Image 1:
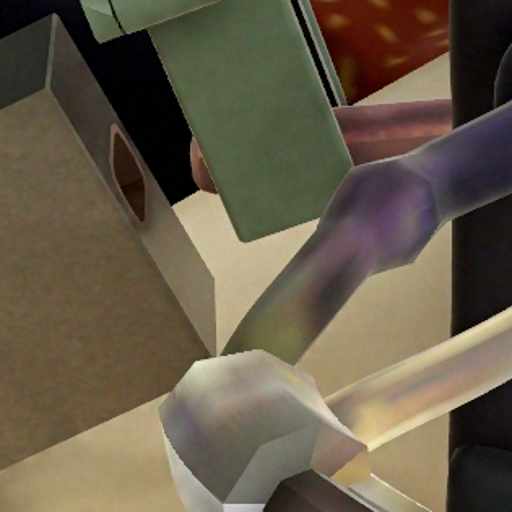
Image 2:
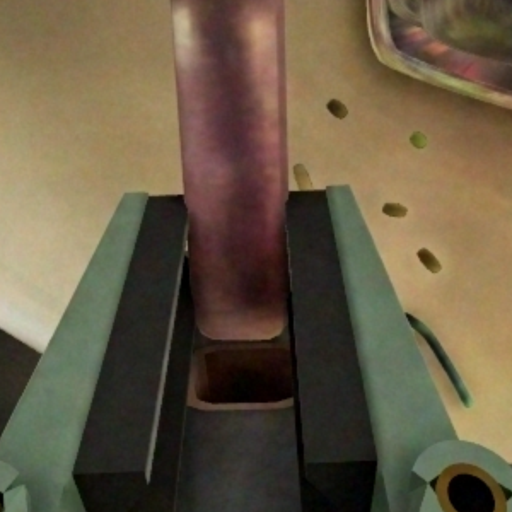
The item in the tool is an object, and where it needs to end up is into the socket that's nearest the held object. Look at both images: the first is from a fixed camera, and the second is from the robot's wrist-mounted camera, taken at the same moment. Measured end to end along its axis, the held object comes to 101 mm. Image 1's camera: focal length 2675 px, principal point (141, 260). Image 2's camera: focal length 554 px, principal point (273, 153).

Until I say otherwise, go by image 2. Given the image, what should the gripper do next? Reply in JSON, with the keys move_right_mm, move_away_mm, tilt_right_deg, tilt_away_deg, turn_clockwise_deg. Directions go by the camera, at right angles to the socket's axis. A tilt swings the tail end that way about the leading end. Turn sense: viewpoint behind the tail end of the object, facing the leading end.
{"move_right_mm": -0.1, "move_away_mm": -2.1, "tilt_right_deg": 0, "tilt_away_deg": -23, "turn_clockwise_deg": 0}
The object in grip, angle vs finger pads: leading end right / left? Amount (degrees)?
right, 1°
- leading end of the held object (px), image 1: (190, 159)
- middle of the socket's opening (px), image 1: (129, 176)
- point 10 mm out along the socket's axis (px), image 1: (178, 152)
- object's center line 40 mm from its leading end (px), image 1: (415, 137)
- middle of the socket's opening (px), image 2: (247, 374)
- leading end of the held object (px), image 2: (246, 333)
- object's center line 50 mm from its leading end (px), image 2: (231, 72)
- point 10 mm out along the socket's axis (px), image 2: (246, 346)
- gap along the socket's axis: 11.2 mm
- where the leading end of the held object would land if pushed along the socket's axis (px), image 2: (247, 365)
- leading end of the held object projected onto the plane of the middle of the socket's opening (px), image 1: (134, 185)
